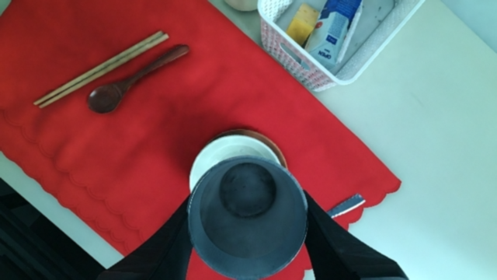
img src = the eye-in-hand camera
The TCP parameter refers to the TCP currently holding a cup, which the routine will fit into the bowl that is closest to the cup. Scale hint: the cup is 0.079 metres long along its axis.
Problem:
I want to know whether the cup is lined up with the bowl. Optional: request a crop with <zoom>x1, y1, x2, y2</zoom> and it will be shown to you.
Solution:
<zoom>170, 70, 370, 270</zoom>
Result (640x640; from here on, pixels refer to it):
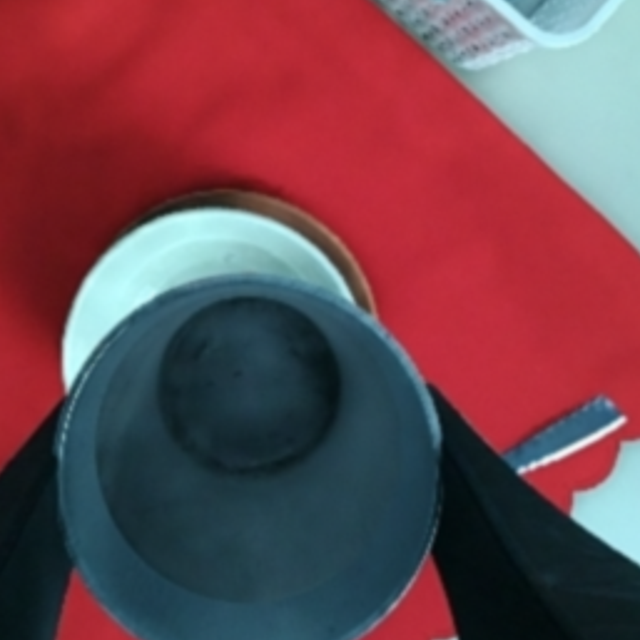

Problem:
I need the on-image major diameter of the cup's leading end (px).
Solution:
177 px

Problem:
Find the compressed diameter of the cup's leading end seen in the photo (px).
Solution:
174 px

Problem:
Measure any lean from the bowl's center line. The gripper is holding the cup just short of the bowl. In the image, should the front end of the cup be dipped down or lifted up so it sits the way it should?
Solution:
up

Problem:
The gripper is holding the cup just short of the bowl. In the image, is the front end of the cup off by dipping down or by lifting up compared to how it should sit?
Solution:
down

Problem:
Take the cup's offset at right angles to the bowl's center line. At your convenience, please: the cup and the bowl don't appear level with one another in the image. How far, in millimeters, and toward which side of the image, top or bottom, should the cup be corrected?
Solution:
Toward the bottom, 6.7 mm

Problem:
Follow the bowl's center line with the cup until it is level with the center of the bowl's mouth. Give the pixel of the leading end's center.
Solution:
(249, 344)

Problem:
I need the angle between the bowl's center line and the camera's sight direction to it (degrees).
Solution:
15°

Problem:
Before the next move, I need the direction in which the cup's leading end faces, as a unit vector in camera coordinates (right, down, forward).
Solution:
[0.00, 0.05, 1.00]

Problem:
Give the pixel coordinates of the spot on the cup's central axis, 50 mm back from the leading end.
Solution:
(249, 428)

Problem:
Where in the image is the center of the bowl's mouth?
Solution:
(214, 360)

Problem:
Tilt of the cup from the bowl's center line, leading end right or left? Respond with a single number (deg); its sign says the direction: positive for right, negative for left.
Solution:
0

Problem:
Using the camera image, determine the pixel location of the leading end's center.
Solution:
(249, 383)

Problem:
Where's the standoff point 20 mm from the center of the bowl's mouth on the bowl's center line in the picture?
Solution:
(210, 373)

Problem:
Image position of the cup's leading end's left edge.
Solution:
(161, 383)

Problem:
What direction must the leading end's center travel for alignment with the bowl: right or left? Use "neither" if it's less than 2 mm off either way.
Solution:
left

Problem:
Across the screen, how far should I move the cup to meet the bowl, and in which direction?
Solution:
14.8 mm to the left

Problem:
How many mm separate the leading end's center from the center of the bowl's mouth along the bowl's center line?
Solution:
Unclear when looking along the axis: about 33 to 60 mm. A look from the side would settle it.
